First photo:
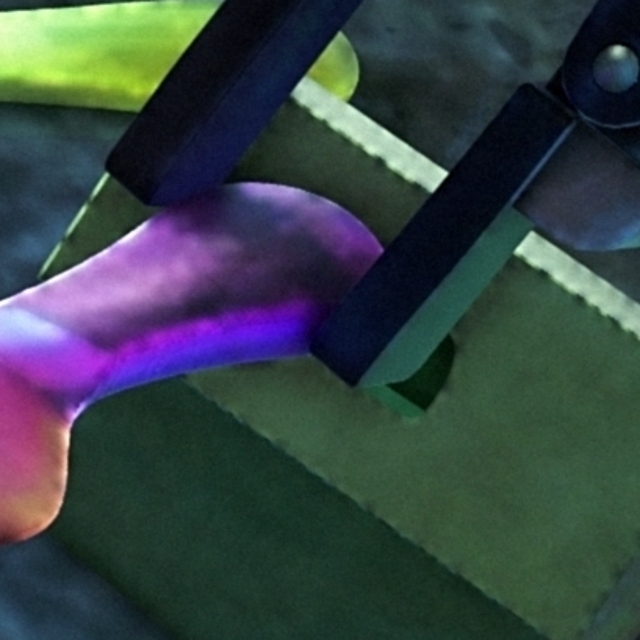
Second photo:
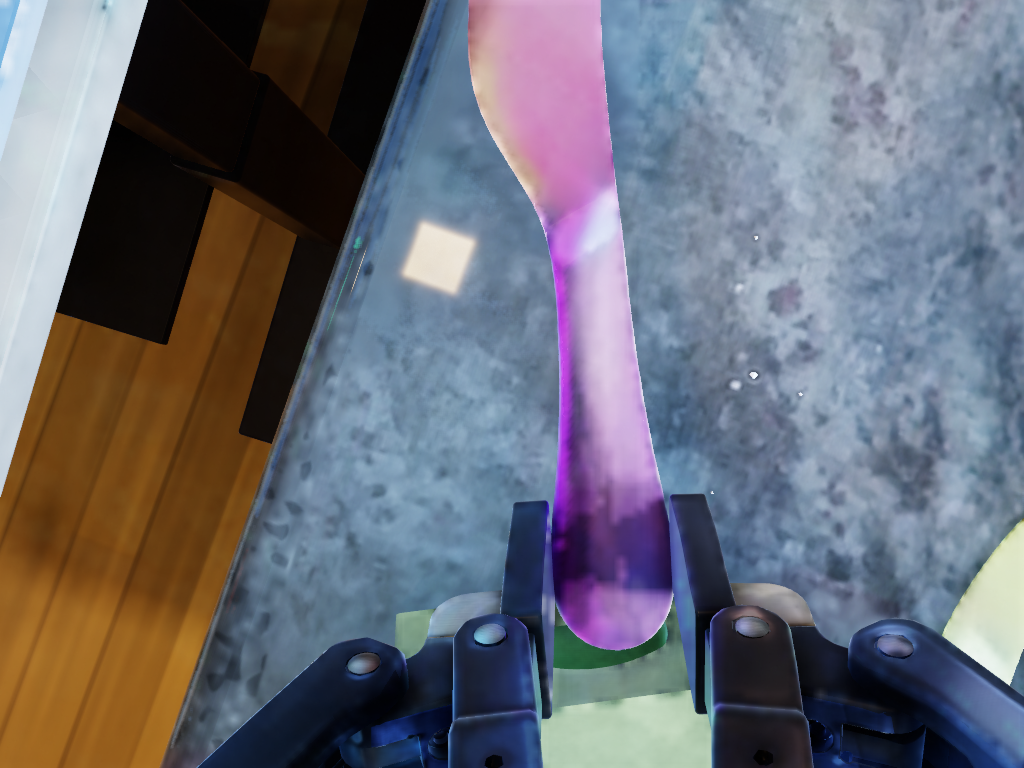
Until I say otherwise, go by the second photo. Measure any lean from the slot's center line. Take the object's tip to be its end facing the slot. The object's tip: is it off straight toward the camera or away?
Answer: Toward, by 14°.
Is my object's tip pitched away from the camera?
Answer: No.
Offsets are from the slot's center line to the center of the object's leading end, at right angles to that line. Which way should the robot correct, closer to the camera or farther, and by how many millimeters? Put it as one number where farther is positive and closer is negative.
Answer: +5.1 mm
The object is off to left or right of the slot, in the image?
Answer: Right
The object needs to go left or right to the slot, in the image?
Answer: Left
